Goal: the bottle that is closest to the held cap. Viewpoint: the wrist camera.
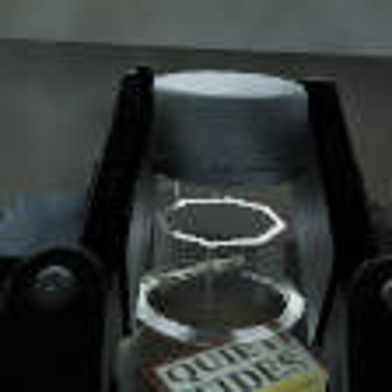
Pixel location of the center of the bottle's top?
(220, 219)

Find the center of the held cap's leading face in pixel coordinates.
(225, 162)

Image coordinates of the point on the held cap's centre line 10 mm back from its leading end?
(228, 105)

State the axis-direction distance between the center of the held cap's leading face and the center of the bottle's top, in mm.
10.2

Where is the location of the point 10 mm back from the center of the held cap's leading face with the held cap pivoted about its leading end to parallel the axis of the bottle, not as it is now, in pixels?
(228, 105)

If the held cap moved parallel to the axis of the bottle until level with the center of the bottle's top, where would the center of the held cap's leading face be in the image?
(223, 220)
